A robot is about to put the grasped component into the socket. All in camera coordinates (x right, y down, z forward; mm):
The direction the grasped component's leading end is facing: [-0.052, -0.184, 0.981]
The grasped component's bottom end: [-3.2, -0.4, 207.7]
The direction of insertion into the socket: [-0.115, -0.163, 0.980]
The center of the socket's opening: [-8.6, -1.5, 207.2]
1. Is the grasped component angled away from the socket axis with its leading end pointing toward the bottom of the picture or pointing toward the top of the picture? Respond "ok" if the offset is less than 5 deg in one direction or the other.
ok
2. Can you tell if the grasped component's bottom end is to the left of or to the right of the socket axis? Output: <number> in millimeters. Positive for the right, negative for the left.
5.4
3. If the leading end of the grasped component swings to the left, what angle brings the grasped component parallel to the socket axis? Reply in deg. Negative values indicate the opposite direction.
3.6
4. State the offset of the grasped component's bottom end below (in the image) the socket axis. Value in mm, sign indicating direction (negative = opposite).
1.2
